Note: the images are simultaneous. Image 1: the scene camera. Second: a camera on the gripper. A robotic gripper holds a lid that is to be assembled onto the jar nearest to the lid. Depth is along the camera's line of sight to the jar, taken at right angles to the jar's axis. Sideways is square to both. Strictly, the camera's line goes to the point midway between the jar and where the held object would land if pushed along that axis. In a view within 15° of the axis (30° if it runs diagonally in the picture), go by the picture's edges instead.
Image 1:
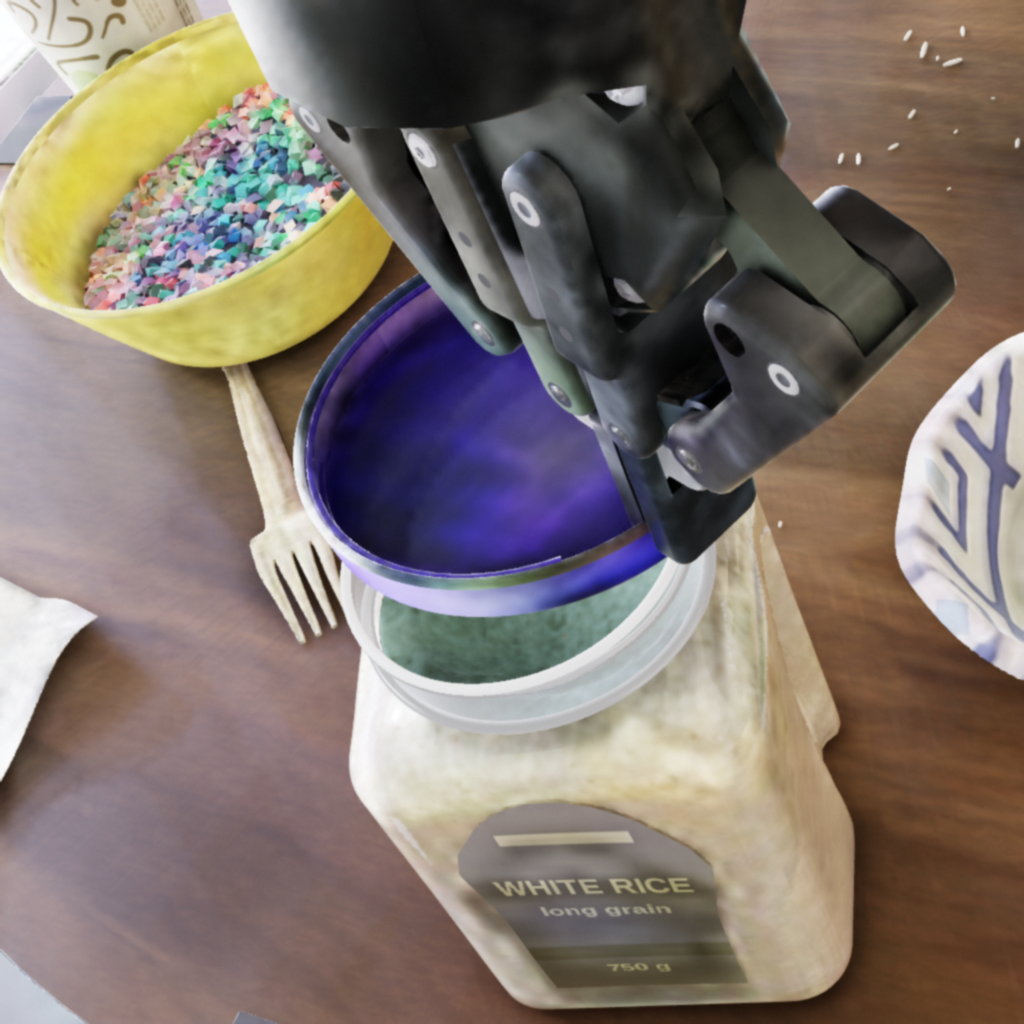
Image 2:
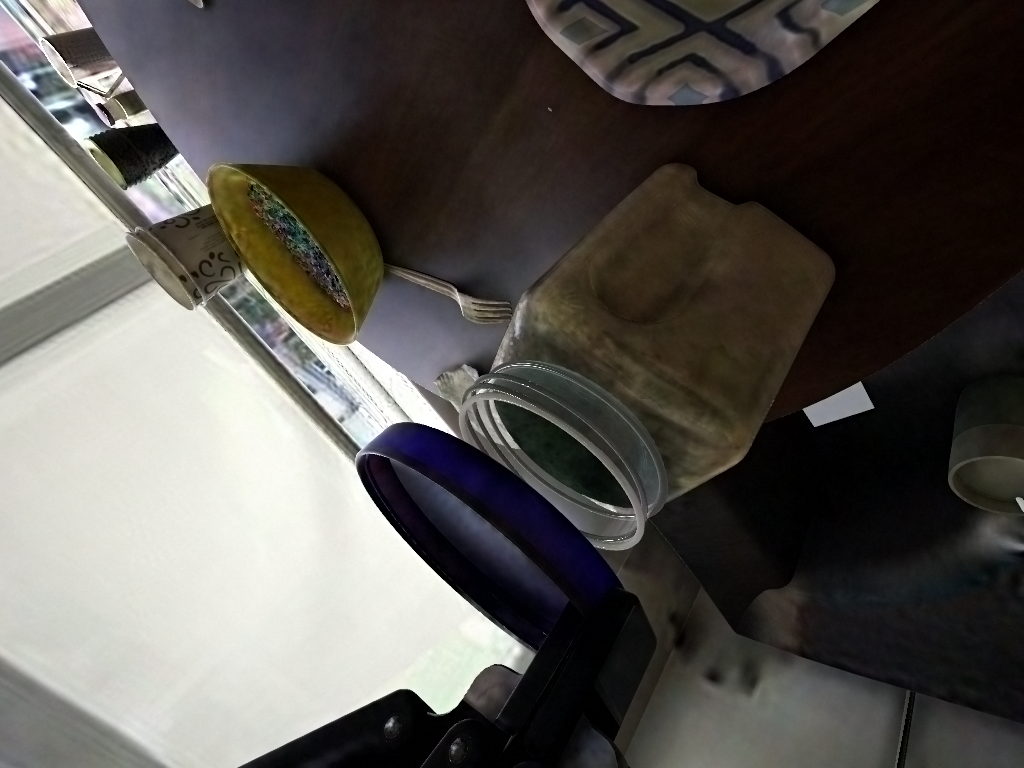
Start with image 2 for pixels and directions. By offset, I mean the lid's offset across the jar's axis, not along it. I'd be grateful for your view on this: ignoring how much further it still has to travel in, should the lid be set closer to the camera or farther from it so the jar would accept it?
farther
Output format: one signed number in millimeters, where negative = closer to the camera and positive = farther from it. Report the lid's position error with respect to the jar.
-18.7
